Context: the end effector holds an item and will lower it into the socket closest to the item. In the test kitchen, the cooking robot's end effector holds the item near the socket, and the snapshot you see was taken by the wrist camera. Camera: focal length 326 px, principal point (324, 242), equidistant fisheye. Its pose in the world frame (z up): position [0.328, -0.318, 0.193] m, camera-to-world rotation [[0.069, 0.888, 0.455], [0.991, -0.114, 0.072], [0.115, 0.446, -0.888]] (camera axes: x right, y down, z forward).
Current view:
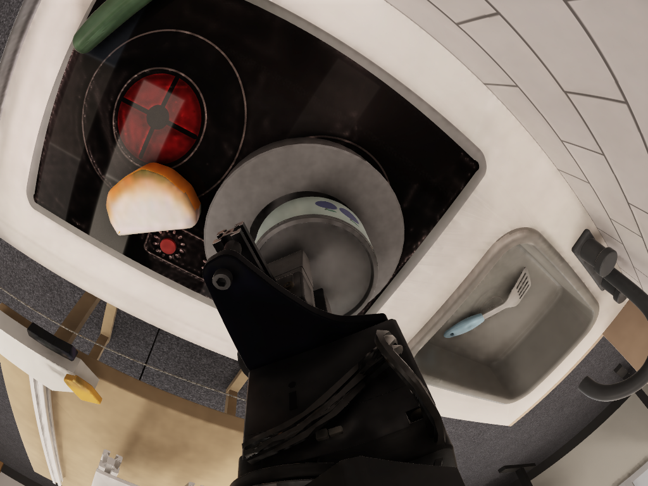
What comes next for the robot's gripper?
Swing the item's rear end 3 degrees right and 2 degrees away from the camera, pivoting on its leading end. Shift the item 2.9 mm left. Then guide it straight in.
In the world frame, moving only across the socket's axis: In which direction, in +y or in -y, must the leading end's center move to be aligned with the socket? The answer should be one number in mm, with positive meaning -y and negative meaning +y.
3.0
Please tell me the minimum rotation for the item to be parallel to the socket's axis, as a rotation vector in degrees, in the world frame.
[-3, 2, 0]
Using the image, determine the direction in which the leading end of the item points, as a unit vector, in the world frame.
[0.04, 0.06, -1.00]
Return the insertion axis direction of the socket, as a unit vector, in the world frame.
[0.00, 0.00, -1.00]
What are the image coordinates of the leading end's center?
(311, 251)
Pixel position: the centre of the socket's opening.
(305, 247)
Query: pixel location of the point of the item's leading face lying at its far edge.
(319, 298)
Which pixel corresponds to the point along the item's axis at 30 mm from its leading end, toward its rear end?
(313, 279)
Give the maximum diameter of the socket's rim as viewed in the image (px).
116 px
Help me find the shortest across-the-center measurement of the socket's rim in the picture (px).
103 px
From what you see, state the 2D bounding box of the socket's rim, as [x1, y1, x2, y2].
[247, 191, 363, 295]
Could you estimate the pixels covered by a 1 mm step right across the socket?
1.8
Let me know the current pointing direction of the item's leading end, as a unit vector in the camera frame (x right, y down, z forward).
[-0.05, -0.42, 0.91]
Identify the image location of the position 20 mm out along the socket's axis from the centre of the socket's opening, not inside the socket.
(308, 265)
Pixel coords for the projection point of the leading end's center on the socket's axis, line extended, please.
(306, 251)
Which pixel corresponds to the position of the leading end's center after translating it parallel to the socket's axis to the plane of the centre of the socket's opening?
(311, 247)
